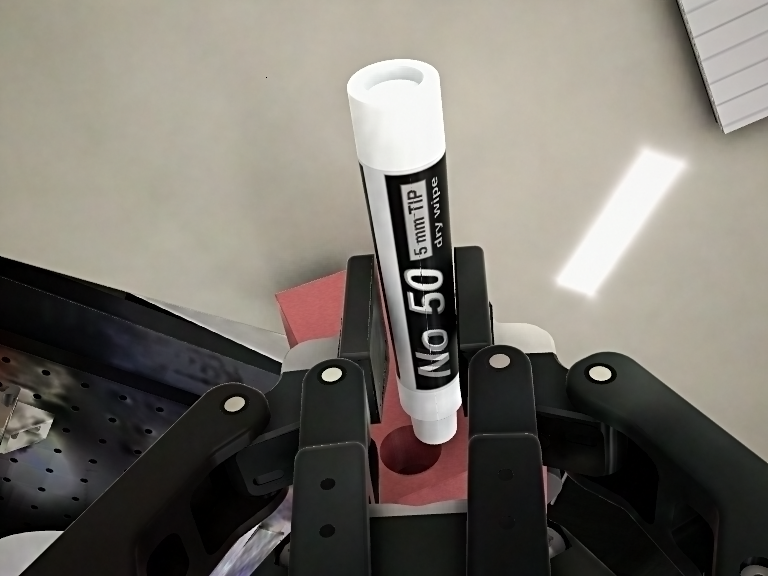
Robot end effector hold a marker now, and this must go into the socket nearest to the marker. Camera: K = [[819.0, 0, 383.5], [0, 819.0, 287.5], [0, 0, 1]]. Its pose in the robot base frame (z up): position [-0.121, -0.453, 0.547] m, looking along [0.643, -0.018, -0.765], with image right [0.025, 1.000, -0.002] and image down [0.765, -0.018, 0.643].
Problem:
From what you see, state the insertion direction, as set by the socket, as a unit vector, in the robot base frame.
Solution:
[0.99, 0.11, 0.00]
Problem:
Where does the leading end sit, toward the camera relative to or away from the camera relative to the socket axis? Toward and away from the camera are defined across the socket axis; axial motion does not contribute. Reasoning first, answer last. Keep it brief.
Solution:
Leading end at (435, 427), socket at (410, 449)
Gap along the axis ≈ 11.5 mm
Pushed straight in, it lands at (438, 453)
Its miss has a component of 8.4 px toward the camera
Scale that way ≈ 2.77 px/mm
Offset = 8.4 / 2.77 = 3.0 mm
So: toward
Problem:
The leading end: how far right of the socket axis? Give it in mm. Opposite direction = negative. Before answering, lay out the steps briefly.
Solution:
Leading end at (435, 427), socket at (410, 449)
Gap along the axis ≈ 11.5 mm
Pushed straight in, it lands at (438, 453)
Its miss has a component of 27.4 px right
Scale that way ≈ 3.49 px/mm
Offset = 27.4 / 3.49 = 7.9 mm
So: 7.9
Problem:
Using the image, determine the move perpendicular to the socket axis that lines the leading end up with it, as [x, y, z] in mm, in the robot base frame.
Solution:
[0.9, -8.1, -2.3]
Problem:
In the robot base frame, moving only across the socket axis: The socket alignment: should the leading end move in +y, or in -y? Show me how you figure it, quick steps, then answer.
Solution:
Move right ≈ -7.9 mm, along [-0.11, 0.99, -0.09]
Move away from the camera ≈ 3.0 mm, along [0.01, -0.09, -1.00]
y: -7.9 × 0.99 + 3.0 × -0.09 = -8.1 mm
So: -y
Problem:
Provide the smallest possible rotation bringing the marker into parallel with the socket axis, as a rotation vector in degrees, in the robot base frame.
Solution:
[0, 0, 1]
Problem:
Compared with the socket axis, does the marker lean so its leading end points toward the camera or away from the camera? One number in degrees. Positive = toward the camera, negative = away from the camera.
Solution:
0
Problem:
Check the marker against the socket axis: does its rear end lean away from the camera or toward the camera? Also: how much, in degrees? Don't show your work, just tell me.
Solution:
0°
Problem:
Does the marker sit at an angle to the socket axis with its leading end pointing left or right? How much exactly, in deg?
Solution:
left, 1°
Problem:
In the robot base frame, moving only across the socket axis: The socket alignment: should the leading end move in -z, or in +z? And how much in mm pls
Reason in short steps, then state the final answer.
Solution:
Move right ≈ -7.9 mm, along [-0.11, 0.99, -0.09]
Move away from the camera ≈ 3.0 mm, along [0.01, -0.09, -1.00]
z: -7.9 × -0.09 + 3.0 × -1.0 = -2.3 mm
So: -z, 2.3 mm
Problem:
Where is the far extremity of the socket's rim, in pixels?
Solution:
(407, 425)
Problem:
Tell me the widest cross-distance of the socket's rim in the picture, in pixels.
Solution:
63 px
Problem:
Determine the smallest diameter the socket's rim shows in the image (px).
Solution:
49 px
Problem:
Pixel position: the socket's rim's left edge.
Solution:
(379, 453)
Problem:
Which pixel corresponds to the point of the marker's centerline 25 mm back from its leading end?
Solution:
(427, 364)
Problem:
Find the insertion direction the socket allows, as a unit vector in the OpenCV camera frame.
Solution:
[0.13, 0.76, 0.64]
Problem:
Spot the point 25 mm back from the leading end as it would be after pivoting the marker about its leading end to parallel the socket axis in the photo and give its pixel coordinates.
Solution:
(426, 363)
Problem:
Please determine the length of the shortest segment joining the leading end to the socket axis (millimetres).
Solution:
8.4 mm
